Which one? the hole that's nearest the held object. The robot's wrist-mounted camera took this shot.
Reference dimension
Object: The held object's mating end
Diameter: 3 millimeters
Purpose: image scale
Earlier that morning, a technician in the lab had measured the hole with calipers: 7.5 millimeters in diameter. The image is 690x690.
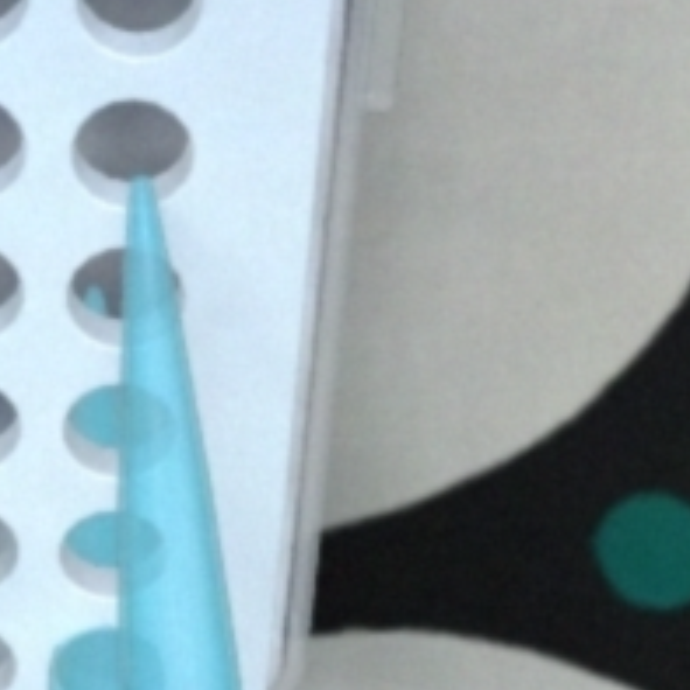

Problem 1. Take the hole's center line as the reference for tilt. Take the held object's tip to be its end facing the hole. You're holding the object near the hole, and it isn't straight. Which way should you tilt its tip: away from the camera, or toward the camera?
away

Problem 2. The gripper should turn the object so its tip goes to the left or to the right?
So the tip goes to the right.

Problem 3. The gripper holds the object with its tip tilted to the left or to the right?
The tip is tilted to the left.

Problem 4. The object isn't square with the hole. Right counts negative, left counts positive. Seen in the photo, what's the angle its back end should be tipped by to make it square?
2.1°

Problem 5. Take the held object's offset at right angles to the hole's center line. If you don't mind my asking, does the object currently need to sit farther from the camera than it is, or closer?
closer

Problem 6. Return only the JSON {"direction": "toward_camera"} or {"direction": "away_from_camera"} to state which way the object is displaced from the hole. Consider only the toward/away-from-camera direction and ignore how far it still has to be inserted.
{"direction": "away_from_camera"}

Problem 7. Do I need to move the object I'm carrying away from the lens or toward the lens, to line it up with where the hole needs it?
I need to move it toward the lens.
